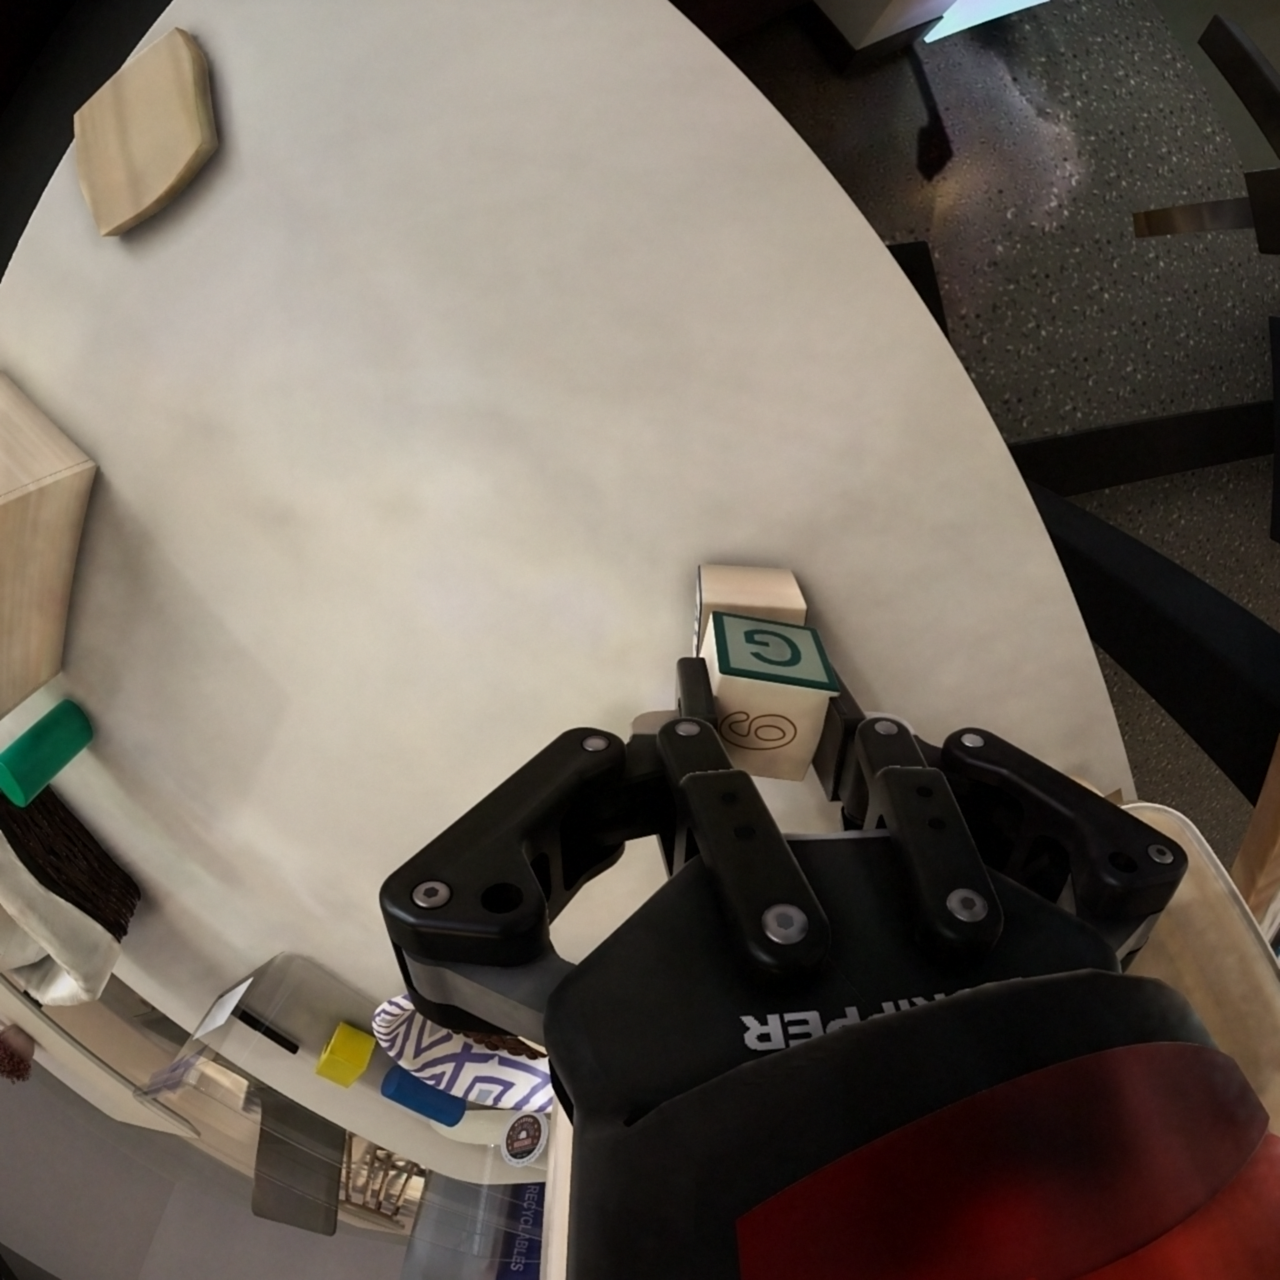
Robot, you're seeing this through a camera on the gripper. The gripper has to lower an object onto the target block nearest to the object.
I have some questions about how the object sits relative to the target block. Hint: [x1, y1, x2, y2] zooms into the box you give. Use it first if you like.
[610, 510, 860, 760]
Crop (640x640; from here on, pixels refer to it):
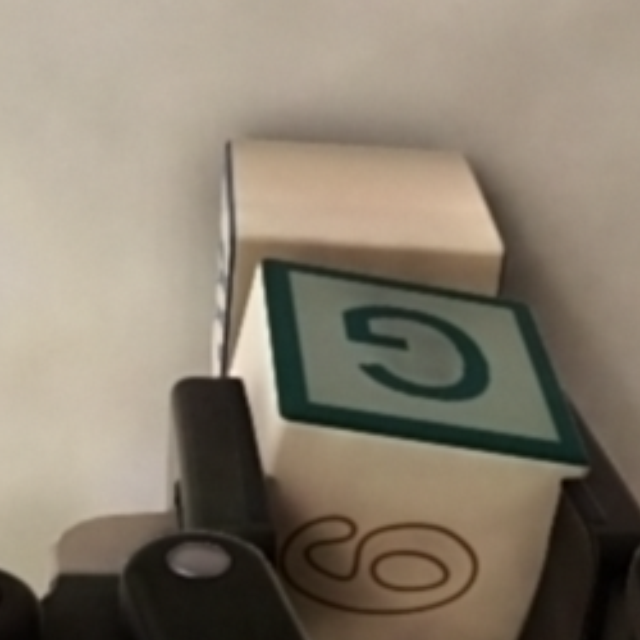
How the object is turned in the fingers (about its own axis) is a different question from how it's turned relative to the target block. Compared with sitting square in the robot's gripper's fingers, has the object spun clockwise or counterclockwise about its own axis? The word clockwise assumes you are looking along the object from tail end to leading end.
clockwise
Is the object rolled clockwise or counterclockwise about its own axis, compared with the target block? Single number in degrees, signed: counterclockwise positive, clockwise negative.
-8.2
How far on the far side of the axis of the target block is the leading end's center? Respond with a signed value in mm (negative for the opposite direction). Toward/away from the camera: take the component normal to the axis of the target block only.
2
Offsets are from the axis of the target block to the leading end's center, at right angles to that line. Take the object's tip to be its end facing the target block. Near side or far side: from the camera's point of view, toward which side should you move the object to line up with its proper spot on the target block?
Near side
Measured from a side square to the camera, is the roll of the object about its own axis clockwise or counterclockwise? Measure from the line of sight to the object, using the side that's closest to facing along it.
clockwise
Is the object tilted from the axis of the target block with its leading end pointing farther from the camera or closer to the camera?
closer
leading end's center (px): (362, 394)
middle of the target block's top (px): (357, 366)
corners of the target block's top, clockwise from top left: (229, 232), (510, 248), (472, 488), (211, 476)
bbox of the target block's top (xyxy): [211, 232, 510, 488]
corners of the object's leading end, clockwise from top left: (259, 252), (531, 300), (452, 521), (199, 483)
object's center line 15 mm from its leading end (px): (378, 475)
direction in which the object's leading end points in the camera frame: [0.03, -0.52, 0.86]
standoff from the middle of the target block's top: 3 mm
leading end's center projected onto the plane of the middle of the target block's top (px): (360, 381)
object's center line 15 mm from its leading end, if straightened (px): (375, 466)
